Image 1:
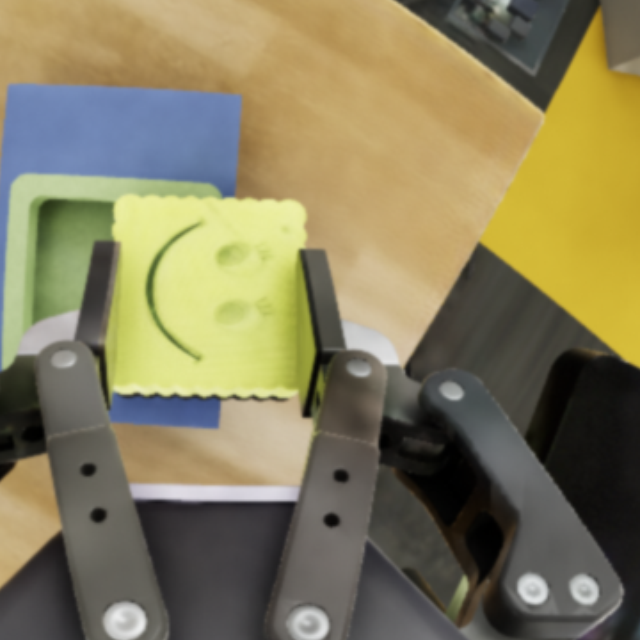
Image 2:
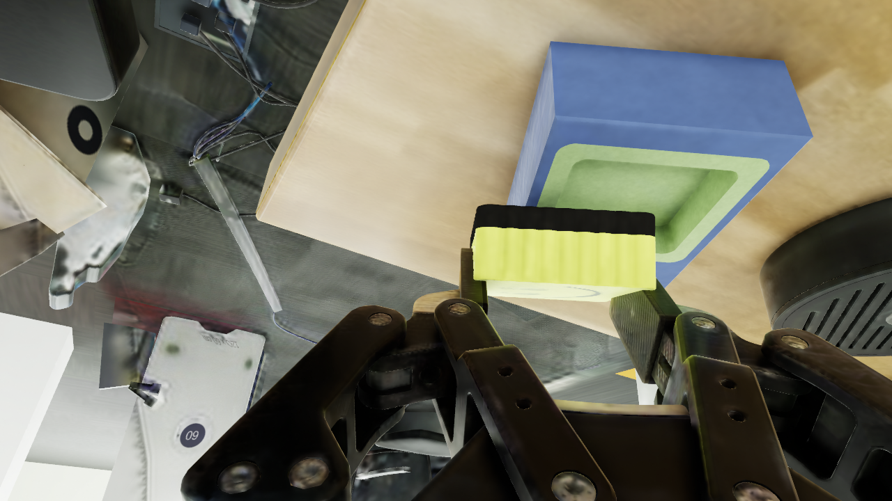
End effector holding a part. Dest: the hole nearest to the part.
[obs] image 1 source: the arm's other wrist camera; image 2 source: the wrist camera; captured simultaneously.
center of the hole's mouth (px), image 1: [108, 285]
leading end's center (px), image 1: [205, 310]
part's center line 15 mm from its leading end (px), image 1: [207, 295]
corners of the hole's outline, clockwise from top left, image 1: [29, 194], [200, 204], [189, 376], [21, 364]
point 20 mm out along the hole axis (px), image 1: [100, 288]
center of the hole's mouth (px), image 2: [629, 212]
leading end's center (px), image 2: [550, 227]
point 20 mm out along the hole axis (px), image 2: [636, 263]
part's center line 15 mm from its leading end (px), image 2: [549, 272]
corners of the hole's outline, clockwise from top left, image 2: [575, 158], [744, 171], [671, 254], [539, 244]
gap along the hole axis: 12 mm
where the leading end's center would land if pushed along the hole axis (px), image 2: [549, 197]
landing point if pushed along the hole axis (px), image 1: [204, 307]

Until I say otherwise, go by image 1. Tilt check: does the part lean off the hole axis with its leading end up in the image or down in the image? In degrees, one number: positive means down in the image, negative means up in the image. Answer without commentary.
+20

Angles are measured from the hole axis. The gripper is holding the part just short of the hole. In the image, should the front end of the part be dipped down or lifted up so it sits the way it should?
up

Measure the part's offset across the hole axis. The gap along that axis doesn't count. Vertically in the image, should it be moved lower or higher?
Higher

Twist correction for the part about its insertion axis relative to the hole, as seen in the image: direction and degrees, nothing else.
clockwise 2°

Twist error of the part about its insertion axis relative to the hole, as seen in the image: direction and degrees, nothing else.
counterclockwise 2°
